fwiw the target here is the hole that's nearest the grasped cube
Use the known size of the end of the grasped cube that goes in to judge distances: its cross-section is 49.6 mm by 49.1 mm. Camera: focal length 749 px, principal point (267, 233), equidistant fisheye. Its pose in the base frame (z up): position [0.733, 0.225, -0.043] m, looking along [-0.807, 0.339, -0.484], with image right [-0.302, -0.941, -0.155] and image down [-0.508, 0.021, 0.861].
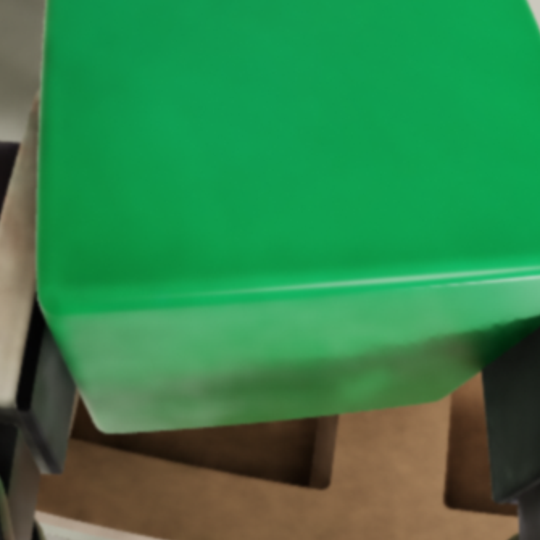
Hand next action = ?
Swing the grasped cube's tail end 3° right and 3° farther from the camera, pivoting on its leading end. Twist it 16° clockwise, as seen from its tail end. Shift the grasped cube 1 mm left. Then guide it straight in.
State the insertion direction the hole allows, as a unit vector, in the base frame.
[-0.88, 0.48, 0.00]
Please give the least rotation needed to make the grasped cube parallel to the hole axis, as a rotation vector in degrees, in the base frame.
[1, 2, -4]
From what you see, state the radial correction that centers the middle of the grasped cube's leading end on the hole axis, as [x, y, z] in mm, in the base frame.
[0.3, 0.5, -0.2]
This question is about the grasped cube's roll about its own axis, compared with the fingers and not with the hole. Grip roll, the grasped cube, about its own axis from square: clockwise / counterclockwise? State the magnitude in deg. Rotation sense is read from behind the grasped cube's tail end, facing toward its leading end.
Counterclockwise, 10°
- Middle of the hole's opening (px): (219, 337)
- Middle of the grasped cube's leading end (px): (254, 257)
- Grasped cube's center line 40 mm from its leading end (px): (295, 94)
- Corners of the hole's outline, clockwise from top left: (122, 195), (358, 250), (329, 491), (57, 435)
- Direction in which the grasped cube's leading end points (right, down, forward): [-0.12, 0.44, 0.89]
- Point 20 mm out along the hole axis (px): (234, 297)
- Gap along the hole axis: 36 mm
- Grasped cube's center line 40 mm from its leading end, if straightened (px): (321, 88)
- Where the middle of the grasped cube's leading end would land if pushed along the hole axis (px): (222, 338)
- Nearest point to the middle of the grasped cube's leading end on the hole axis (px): (250, 255)
